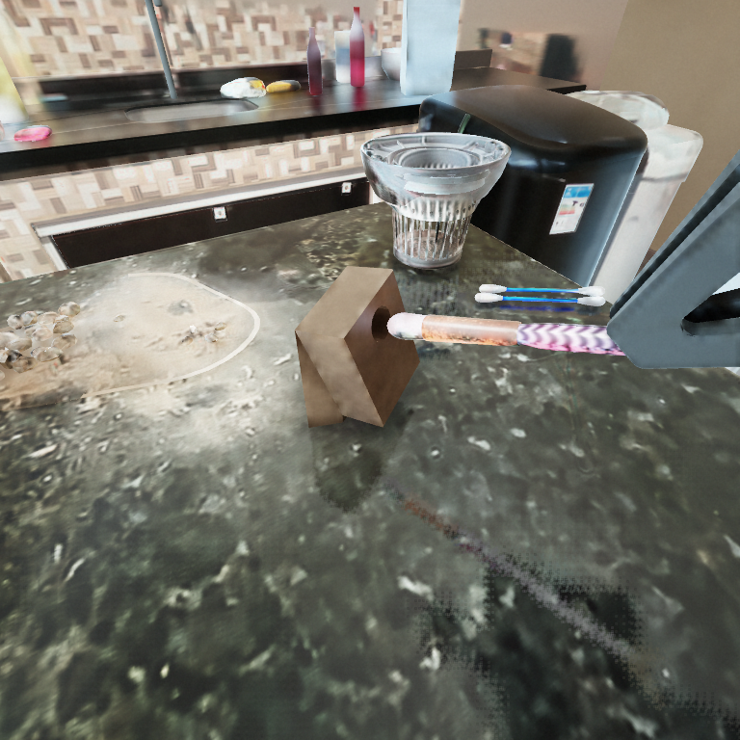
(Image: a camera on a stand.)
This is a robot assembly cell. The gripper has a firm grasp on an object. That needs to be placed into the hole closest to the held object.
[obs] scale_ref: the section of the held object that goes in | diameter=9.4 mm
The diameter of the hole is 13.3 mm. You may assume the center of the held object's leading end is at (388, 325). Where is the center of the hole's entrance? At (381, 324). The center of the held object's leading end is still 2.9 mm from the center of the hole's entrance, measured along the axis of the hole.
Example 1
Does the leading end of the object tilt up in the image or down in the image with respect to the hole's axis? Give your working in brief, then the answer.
Leading end at (388, 325)
50 mm back along its center line: (531, 335)
If it were straight, that would be at (531, 346)
The difference has a component of 11.2 px up in the image
At about 3.37 px/mm, that's 11.2 / 3.37 = 3.3 mm
Its rear end leans asin(3.3 / 50) = 4° that way, so its leading end points down in the image
So: down
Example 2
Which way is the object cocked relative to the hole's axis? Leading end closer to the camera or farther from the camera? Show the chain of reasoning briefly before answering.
If it were straight, the object would be seen about 60° from end-on
It's seen about 59° from end-on
Its rear end leans 60 - 59 = 1° closer to the camera, so its leading end points farther from the camera
So: farther
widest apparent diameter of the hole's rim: 37 px
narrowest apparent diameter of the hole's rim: 18 px
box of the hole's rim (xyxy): [371, 305, 390, 342]
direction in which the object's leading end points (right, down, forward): [-0.83, -0.12, 0.55]
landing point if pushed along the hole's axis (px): (381, 324)
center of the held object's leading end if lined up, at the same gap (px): (388, 325)
